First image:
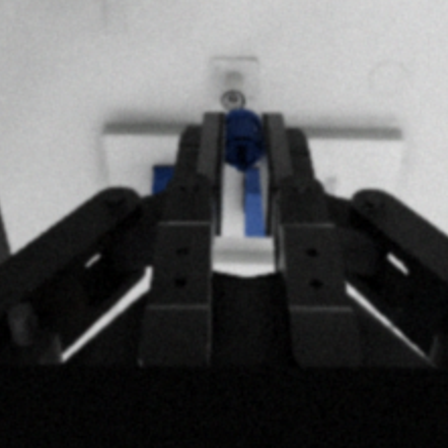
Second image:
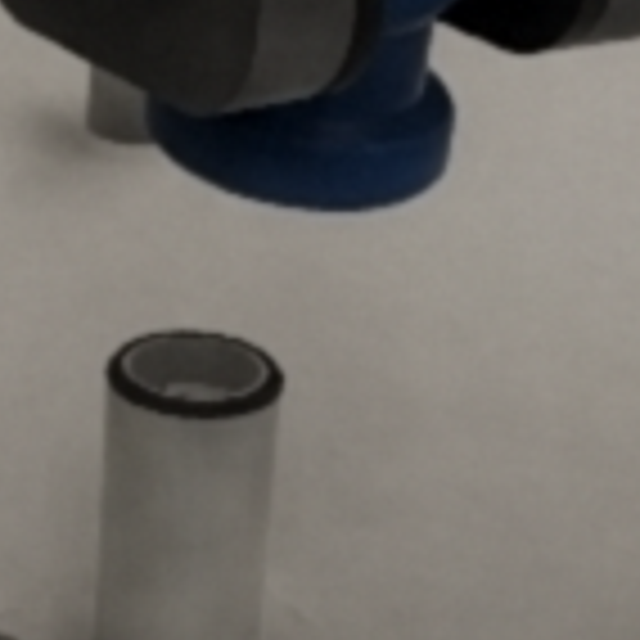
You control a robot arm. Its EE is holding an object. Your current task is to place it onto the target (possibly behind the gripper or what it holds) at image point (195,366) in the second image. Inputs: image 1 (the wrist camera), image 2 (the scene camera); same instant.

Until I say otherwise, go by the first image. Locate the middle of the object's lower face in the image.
(241, 125)
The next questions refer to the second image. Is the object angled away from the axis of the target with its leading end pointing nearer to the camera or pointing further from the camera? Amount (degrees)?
Further, 4 degrees
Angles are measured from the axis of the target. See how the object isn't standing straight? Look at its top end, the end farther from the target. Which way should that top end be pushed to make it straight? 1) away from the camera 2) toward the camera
1
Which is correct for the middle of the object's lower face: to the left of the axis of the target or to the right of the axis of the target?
Right
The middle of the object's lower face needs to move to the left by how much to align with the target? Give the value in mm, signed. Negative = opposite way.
3.9
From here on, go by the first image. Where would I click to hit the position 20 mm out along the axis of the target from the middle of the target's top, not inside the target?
(231, 132)
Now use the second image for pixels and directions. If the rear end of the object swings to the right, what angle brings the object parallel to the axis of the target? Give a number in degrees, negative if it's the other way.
-4
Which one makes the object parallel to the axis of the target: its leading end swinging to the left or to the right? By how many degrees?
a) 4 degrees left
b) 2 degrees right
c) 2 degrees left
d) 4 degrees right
d
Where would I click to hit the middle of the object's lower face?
(294, 144)
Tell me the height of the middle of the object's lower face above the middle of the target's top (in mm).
11.3 mm
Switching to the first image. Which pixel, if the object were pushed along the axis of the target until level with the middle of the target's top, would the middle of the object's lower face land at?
(241, 108)
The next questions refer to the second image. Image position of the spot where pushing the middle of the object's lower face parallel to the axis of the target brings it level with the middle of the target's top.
(278, 374)
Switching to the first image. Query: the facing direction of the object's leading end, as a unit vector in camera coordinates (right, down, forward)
[0.00, -0.64, 0.77]
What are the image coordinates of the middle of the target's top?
(233, 101)
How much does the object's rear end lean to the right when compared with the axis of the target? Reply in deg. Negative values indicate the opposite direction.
1
